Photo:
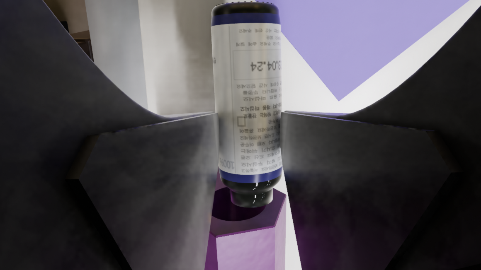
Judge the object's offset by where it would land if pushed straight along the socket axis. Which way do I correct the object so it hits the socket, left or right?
left

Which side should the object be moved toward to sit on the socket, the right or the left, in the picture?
left

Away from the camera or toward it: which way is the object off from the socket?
toward

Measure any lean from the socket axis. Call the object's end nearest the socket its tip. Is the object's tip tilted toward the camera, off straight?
Yes.

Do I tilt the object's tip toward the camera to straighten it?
No.

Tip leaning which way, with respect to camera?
Toward the camera.
